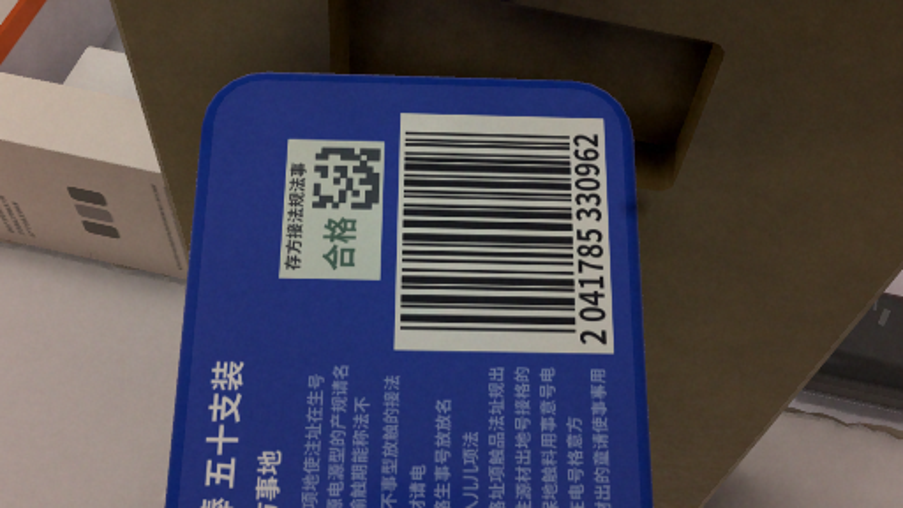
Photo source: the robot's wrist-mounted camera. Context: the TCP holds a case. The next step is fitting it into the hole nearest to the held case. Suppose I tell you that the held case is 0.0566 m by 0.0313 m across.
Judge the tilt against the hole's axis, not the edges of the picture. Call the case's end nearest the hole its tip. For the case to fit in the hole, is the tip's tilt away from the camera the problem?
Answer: No

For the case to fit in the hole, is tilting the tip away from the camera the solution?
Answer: Yes

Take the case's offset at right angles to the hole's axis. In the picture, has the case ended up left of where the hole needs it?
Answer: Yes

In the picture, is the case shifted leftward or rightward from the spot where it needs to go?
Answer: It's shifted leftward.

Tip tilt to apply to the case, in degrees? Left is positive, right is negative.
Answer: -14°
